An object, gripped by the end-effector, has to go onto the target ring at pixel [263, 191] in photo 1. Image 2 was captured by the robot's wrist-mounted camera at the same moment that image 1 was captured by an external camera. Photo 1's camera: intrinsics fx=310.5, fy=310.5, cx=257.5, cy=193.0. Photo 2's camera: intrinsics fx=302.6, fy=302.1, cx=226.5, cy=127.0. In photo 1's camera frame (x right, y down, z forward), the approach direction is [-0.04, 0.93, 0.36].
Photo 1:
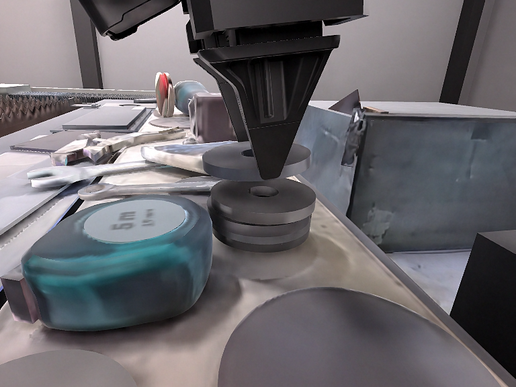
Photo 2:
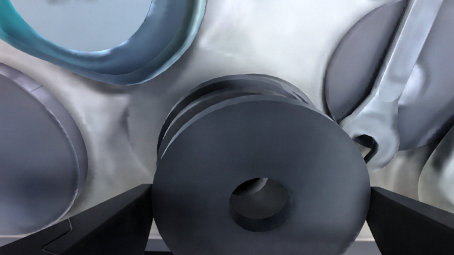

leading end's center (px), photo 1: [256, 163]
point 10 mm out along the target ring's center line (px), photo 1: [264, 177]
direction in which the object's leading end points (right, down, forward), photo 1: [0.04, 0.92, 0.38]
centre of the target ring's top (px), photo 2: [242, 175]
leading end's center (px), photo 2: [258, 193]
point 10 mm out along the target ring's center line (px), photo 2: [244, 188]
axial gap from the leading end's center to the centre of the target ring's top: 19.4 mm
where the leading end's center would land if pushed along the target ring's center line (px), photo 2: [254, 165]
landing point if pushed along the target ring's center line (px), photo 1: [255, 189]
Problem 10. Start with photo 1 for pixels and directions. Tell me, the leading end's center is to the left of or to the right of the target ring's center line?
left
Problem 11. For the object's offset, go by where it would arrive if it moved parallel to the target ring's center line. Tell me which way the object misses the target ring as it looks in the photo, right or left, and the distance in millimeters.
Left, 5.6 millimeters
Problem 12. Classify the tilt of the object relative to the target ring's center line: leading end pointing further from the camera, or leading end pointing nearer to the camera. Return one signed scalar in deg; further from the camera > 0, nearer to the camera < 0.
1
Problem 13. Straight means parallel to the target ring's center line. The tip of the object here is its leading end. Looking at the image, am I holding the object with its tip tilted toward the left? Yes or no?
No
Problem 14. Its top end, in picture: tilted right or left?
left
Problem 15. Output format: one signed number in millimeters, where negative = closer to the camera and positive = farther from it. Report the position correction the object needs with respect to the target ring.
-3.4
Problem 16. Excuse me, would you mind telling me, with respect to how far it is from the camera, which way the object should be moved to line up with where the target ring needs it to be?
Nearer the camera
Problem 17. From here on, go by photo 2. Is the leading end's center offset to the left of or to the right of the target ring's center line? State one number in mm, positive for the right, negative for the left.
5.2
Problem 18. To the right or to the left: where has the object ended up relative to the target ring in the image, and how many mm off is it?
To the right, 5.2 mm
